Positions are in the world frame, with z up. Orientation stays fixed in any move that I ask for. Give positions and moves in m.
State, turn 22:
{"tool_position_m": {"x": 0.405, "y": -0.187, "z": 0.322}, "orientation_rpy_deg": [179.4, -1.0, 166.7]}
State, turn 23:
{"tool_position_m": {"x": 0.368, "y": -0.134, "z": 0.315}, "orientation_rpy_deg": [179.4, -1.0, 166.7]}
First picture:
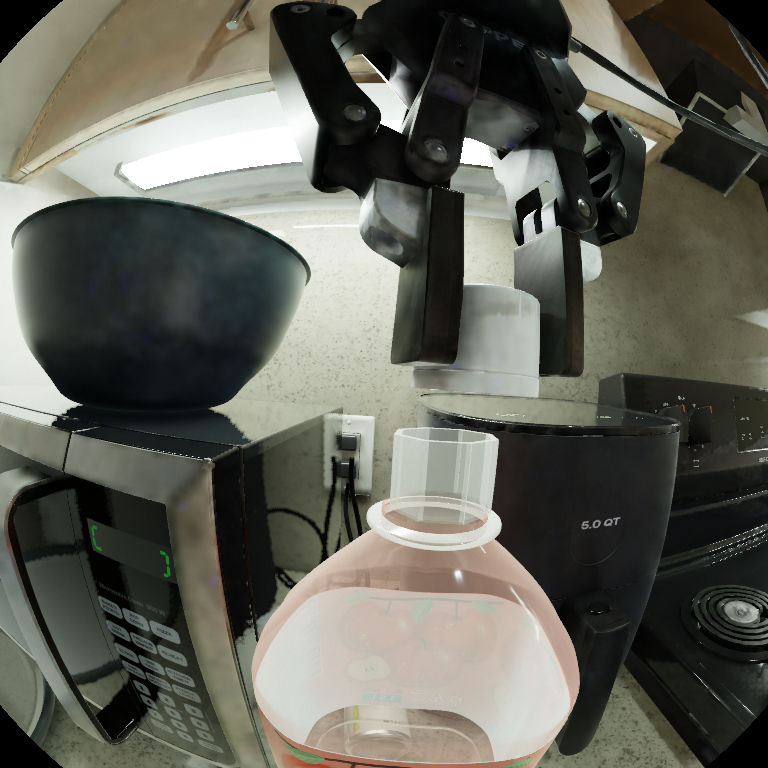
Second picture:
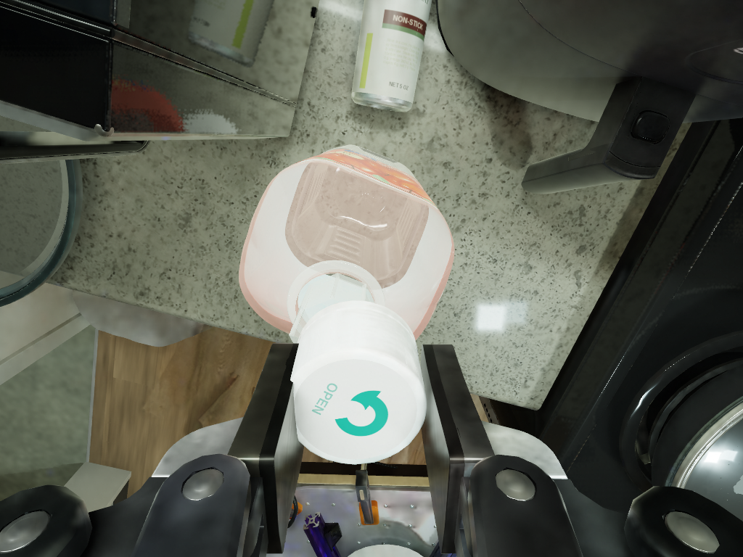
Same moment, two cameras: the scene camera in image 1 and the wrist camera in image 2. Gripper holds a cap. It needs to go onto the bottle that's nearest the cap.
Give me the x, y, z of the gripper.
{"x": 0.368, "y": -0.134, "z": 0.315}
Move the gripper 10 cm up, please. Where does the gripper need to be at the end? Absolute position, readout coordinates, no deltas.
{"x": 0.368, "y": -0.134, "z": 0.415}
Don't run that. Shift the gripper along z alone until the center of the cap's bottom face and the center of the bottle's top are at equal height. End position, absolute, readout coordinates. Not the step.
{"x": 0.368, "y": -0.134, "z": 0.305}
